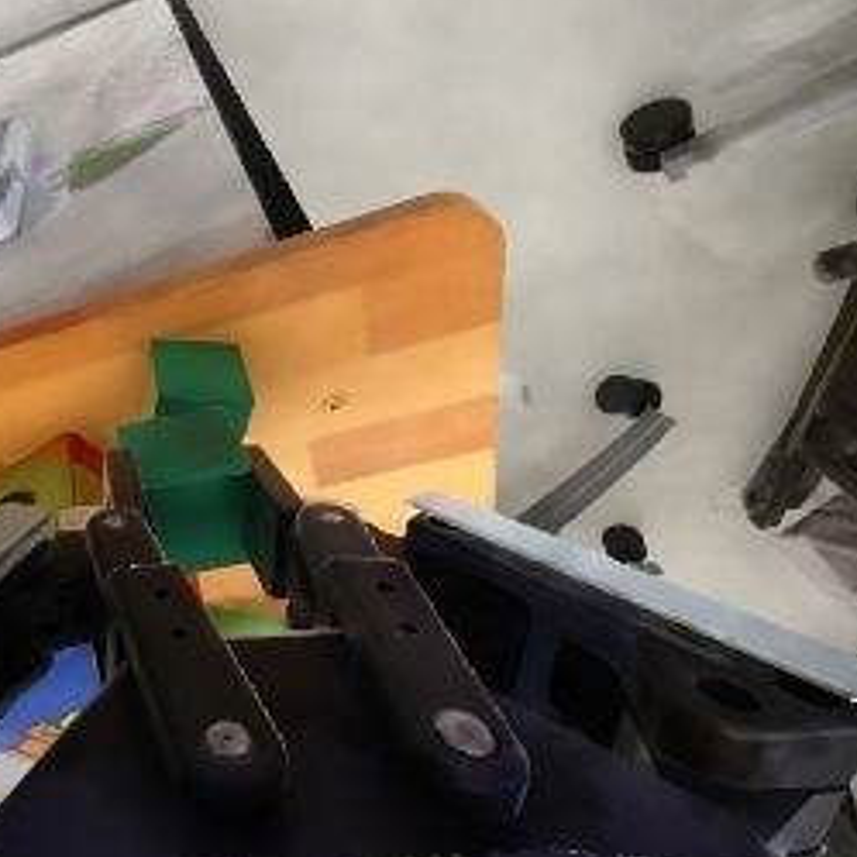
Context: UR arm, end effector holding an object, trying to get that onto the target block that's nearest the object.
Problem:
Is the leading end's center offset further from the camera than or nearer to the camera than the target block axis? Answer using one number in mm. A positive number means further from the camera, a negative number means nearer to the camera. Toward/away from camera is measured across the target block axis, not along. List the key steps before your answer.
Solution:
Leading end at (174,459), target block at (198,434)
Gap along the axis ≈ 18.7 mm
Pushed straight on, it lands at (167,414)
Its miss has a component of 25.1 px nearer to the camera
Scale that way ≈ 2.39 px/mm
Offset = 25.1 / 2.39 = 10.5 mm
Final answer: -10.5
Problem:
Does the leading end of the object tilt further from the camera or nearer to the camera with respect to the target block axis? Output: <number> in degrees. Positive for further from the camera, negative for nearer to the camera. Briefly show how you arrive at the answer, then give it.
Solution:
If it were straight, the object would be seen about 47° from end-on
It's seen about 37° from end-on
Its tail end leans 47 - 37 = 10° nearer to the camera, so its leading end points further from the camera
Final answer: 10
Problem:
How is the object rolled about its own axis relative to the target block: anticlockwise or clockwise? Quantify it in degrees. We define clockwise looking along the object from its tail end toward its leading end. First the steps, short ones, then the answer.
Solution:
Across its leading end, its midline runs from (121,468) to (226,450)
Matched to the target block, that would run from (121,459) to (225,460)
So it's rolled about 13° anticlockwise
Final answer: 13 degrees anticlockwise
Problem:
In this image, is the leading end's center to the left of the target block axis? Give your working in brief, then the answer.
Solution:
Leading end at (174,459), target block at (198,434)
Gap along the axis ≈ 18.7 mm
Pushed straight on, it lands at (167,414)
Its miss has a component of 26.8 px to the left
Scale that way ≈ 3.34 px/mm
Offset = 26.8 / 3.34 = 8.0 mm
Final answer: Yes
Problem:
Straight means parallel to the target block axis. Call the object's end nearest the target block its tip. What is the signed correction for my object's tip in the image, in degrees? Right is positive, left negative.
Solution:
6°
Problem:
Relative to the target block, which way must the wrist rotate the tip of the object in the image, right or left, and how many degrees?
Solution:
Right, 6 degrees
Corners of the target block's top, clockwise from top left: (157,395), (257,401), (234,470), (144,465)
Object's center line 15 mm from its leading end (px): (185,493)
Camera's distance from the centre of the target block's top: 20.6 cm
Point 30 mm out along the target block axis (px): (212,511)
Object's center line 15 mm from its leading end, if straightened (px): (179,501)
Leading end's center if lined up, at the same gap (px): (206,480)
